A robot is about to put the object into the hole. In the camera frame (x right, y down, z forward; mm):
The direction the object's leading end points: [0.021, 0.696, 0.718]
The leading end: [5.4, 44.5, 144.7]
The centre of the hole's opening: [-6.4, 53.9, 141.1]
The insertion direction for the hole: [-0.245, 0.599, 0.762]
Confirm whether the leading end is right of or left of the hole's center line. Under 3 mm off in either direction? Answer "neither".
right
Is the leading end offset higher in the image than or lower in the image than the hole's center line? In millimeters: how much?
higher, 9.7 mm
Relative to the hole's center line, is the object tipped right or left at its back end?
left
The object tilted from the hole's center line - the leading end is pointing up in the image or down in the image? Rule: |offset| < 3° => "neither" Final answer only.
down
